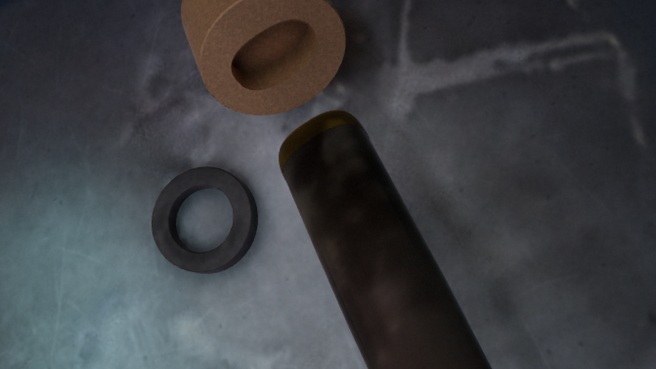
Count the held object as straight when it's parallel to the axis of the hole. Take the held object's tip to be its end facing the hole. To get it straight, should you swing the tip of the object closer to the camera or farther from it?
closer
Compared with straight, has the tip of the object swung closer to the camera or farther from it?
farther
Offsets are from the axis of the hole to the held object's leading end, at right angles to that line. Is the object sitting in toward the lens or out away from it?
out
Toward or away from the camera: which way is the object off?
Away from the camera
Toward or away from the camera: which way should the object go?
Toward the camera
